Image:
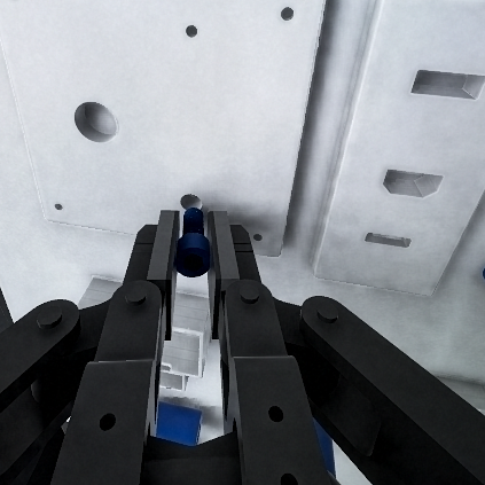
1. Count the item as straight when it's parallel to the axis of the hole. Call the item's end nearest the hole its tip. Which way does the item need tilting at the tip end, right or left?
Right
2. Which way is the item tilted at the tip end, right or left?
Left
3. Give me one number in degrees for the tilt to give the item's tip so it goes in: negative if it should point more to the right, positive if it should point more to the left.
-10°
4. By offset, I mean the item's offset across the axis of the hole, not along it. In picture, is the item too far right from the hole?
Yes
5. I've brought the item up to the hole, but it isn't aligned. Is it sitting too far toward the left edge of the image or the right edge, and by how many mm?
The right edge, 2.6 mm
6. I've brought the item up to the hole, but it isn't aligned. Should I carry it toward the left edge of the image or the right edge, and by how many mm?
The left edge, 2.6 mm
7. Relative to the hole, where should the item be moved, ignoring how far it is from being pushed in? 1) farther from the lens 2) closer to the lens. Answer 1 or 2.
2
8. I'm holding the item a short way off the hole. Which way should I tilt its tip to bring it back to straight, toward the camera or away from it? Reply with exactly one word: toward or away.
toward
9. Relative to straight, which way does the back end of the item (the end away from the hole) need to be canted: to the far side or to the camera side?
Far side
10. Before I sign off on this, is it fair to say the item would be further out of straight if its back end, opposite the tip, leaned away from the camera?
No
